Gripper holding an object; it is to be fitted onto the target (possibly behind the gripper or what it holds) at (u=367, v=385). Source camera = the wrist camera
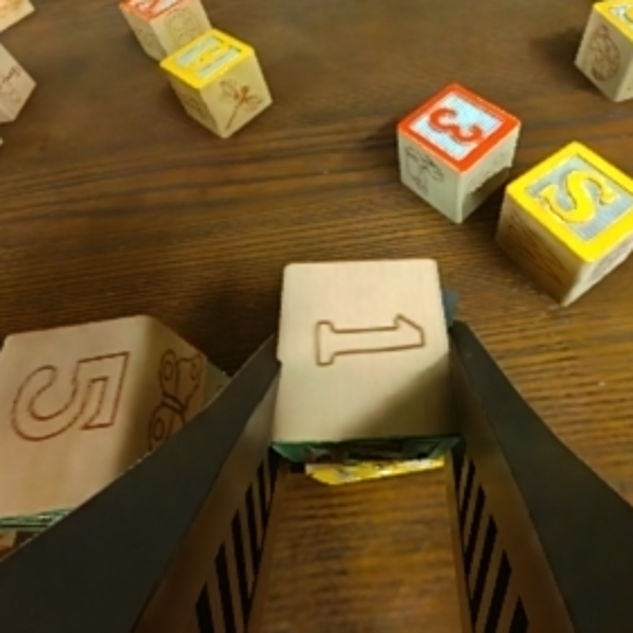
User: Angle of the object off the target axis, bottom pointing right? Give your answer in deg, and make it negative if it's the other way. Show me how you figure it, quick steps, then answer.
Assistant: Bottom at [364, 382]
20 mm back along its center line: [363, 356]
If it were straight, that would be at [352, 356]
The difference has a component of 10.6 px right
At about 5.28 px/mm, that's 10.6 / 5.28 = 2.0 mm
Its top leans asin(2.0 / 20) = 6° that way, so its bottom points left
Final answer: -6

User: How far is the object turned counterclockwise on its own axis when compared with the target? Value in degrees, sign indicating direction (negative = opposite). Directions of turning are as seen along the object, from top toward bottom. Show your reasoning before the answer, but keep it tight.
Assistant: Across its bottom, its midline runs from [298, 385] to [430, 380]
Matched to the target, that would run from [298, 392] to [429, 373]
So it's rolled about 6° clockwise
Final answer: -6

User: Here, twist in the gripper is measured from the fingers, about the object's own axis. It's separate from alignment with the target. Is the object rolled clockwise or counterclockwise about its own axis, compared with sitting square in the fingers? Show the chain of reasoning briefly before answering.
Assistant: Across its bottom, its midline runs from [298, 385] to [430, 380]
Square in the fingers, that would run from [298, 383] to [430, 382]
So it's rolled about 2° counterclockwise
Final answer: counterclockwise
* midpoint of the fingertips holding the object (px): [366, 354]
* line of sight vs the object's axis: 13 deg

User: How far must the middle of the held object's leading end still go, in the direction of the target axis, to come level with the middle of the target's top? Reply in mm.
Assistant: Hard to tell from nearly end-on: about 0 to 10 mm. A side view would settle it.
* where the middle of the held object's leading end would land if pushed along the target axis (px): [366, 386]
